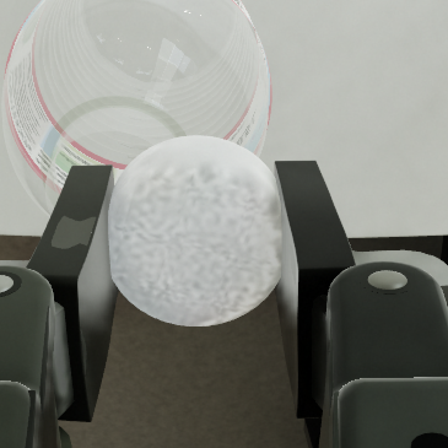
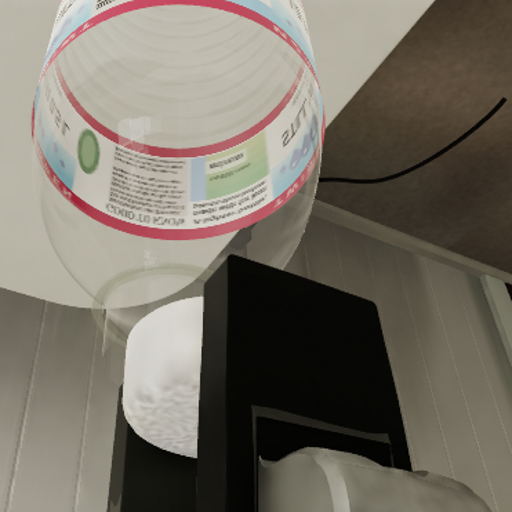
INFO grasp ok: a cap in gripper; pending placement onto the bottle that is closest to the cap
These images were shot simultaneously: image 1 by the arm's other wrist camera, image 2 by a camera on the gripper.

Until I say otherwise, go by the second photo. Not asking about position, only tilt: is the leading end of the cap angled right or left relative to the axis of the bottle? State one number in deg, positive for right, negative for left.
2

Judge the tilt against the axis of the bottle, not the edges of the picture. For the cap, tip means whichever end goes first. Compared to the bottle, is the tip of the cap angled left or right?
Right.
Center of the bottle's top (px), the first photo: (112, 195)

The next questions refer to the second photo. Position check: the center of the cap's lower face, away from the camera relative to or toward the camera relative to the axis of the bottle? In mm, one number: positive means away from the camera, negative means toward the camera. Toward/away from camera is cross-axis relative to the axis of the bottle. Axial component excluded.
-11.2

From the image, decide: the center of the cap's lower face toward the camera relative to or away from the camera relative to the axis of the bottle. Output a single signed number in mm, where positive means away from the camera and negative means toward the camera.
-11.2
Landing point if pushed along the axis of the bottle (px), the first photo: (196, 209)
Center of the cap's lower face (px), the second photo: (223, 350)
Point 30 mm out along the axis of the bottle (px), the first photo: (88, 290)
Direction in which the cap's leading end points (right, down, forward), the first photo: [0.08, -0.24, 0.97]
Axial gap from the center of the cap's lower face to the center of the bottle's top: 3.5 mm
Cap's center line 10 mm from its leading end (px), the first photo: (195, 246)
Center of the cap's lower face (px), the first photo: (196, 218)
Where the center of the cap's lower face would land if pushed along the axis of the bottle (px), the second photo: (222, 330)
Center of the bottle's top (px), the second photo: (168, 367)

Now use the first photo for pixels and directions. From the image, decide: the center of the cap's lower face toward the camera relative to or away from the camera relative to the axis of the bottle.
Away

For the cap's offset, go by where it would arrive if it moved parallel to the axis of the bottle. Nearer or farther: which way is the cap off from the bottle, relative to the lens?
Farther
